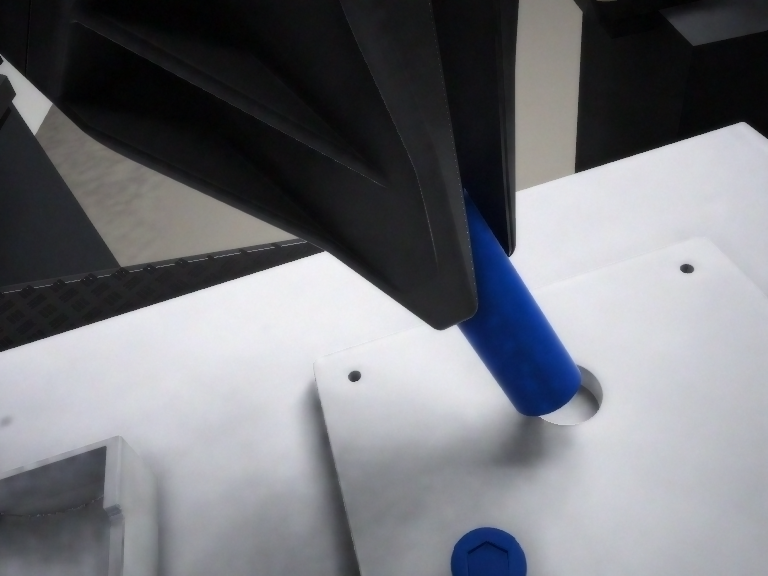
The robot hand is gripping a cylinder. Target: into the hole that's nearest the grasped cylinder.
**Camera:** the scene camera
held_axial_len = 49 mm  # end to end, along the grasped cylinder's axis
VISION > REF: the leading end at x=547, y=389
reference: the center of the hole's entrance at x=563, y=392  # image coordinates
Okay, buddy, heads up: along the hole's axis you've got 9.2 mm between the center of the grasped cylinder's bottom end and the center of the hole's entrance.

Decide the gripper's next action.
Swing the cylinder's rear end 28° to the right and 13° toward the viewer, pivoting on its leading end. Move the cylinder 3.4 mm to the right and 5.9 mm away from the viewer. Then slide it straight in.
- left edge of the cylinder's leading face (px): x=514, y=399
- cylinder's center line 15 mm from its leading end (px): x=513, y=339
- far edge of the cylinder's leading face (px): x=552, y=364
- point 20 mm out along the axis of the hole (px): x=566, y=337
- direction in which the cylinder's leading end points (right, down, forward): [0.55, 0.75, 0.36]
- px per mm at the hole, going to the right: 4.5
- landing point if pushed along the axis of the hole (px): x=547, y=413
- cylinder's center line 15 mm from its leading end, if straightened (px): x=548, y=346
